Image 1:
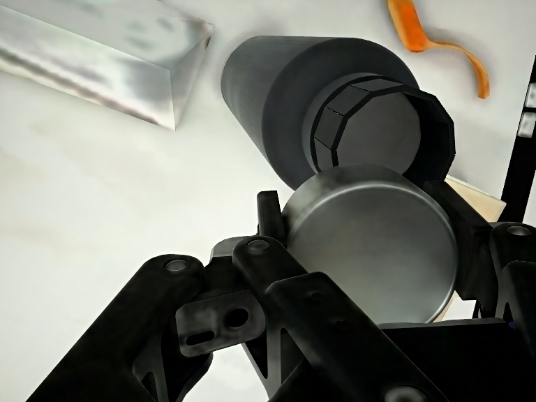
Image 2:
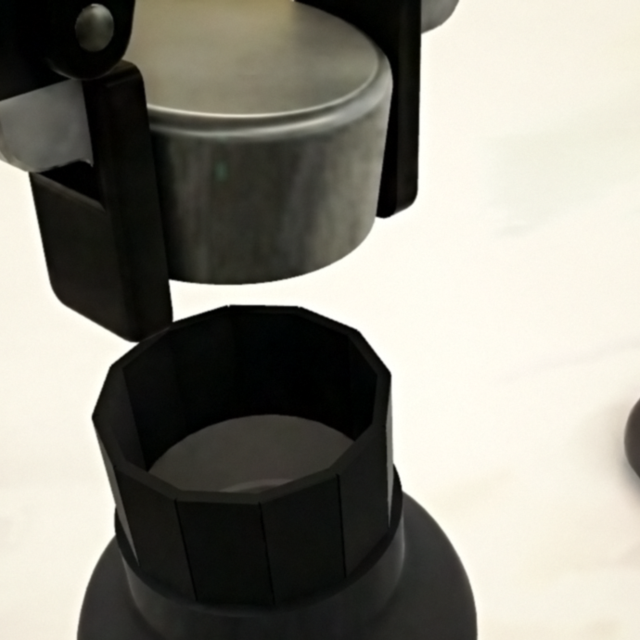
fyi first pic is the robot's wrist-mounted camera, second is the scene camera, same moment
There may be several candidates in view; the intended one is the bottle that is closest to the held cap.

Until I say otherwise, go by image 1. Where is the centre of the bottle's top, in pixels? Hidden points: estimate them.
(395, 152)
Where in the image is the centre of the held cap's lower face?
(354, 240)
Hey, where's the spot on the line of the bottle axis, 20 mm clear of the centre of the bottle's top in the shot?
(422, 166)
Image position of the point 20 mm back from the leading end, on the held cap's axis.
(367, 264)
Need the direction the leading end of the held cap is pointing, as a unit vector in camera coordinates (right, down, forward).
[-0.02, -0.26, 0.97]
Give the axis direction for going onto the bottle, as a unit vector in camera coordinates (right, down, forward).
[-0.17, -0.31, 0.94]
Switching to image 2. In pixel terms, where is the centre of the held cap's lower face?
(216, 197)
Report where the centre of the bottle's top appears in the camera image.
(242, 394)
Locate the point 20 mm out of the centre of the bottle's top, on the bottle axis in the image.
(225, 283)
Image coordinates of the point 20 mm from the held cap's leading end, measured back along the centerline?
(220, 73)
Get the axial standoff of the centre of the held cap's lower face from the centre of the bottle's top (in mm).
14.4 mm
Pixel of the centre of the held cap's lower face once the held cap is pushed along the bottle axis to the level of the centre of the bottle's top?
(228, 273)
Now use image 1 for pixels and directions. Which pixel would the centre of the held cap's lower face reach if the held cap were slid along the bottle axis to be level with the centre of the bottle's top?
(340, 224)
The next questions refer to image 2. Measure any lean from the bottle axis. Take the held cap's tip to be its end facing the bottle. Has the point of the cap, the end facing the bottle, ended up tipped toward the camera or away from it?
Toward the camera
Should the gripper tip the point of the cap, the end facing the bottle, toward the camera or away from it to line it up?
Away from it
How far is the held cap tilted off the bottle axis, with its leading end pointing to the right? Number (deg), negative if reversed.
-9.3
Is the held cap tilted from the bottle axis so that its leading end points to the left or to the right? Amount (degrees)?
Left, 9.3°
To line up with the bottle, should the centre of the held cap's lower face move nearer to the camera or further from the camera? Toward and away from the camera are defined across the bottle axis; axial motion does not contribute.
Nearer
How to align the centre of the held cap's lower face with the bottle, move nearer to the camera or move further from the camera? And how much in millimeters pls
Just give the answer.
Nearer, 30.2 mm
